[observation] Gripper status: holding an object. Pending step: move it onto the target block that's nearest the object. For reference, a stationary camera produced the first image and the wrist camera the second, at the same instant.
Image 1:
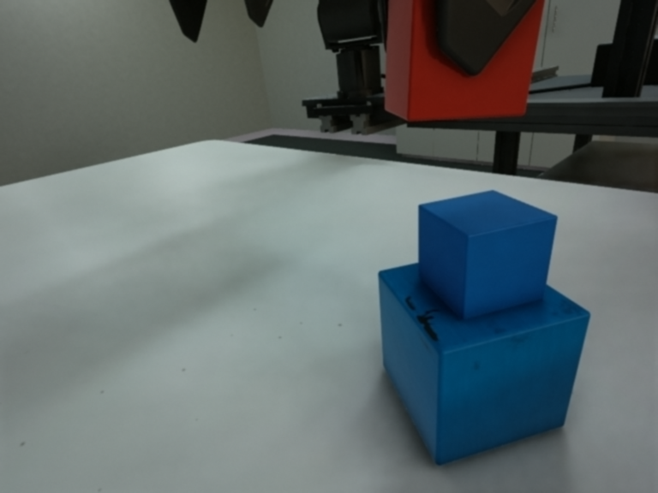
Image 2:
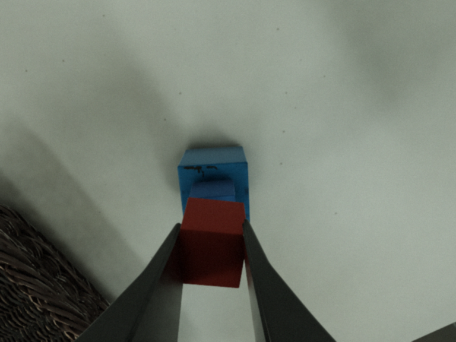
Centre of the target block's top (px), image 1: (482, 209)
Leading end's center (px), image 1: (446, 112)
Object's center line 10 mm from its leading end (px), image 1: (450, 72)
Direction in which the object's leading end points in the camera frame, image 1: [0.04, 0.90, 0.43]
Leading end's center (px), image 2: (213, 223)
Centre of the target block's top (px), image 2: (213, 218)
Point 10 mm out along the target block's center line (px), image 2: (213, 225)
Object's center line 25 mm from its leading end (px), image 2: (211, 254)
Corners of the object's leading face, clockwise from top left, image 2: (188, 196), (244, 202), (236, 248), (184, 244)
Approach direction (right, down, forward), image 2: [-0.01, -0.31, 0.95]
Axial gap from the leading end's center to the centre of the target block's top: 30 mm
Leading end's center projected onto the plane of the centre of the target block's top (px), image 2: (215, 200)
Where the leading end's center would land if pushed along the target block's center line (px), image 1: (443, 214)
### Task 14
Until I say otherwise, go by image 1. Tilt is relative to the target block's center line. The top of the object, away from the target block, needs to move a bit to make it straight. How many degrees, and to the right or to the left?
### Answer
4° to the left
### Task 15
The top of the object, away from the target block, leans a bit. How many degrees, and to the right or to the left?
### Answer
4° to the right
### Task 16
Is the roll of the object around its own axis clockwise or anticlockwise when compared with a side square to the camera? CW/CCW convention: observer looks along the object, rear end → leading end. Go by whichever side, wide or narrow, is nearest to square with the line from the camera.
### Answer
Anticlockwise
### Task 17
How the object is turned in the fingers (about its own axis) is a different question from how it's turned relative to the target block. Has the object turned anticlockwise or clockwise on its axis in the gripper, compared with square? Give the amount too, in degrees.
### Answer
Clockwise, 10°
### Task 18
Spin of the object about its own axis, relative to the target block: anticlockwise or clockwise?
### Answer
Clockwise
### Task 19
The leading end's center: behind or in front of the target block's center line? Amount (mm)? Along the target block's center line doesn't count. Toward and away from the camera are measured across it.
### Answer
In front, 5 mm
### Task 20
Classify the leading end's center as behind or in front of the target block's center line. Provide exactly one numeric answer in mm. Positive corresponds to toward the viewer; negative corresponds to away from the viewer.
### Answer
5
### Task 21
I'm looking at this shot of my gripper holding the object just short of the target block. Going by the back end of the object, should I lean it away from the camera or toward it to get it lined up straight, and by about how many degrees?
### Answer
Toward the camera, 2°
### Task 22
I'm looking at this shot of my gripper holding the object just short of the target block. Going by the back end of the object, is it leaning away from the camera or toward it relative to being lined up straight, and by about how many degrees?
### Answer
Away from the camera, 2°
